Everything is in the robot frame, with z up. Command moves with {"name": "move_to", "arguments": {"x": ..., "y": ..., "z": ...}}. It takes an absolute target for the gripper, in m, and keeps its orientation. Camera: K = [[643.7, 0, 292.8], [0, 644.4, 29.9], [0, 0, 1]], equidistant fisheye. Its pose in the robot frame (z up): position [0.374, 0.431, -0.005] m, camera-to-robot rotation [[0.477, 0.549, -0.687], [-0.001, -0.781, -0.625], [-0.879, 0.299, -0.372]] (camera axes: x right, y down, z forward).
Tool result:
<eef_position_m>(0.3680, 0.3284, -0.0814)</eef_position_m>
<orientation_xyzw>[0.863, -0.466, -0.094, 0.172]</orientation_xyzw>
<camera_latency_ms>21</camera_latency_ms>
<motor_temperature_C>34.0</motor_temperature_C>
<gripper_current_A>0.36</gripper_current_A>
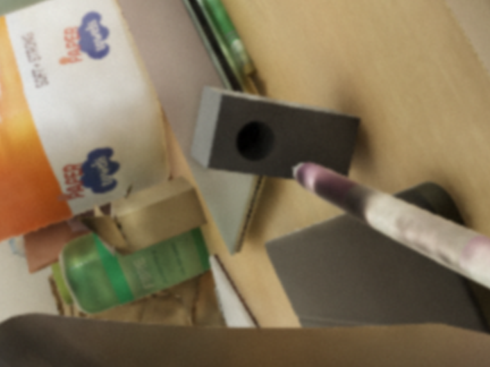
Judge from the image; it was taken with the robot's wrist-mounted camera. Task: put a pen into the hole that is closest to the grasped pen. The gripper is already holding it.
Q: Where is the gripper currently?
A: (0.3680, 0.3284, -0.0814)
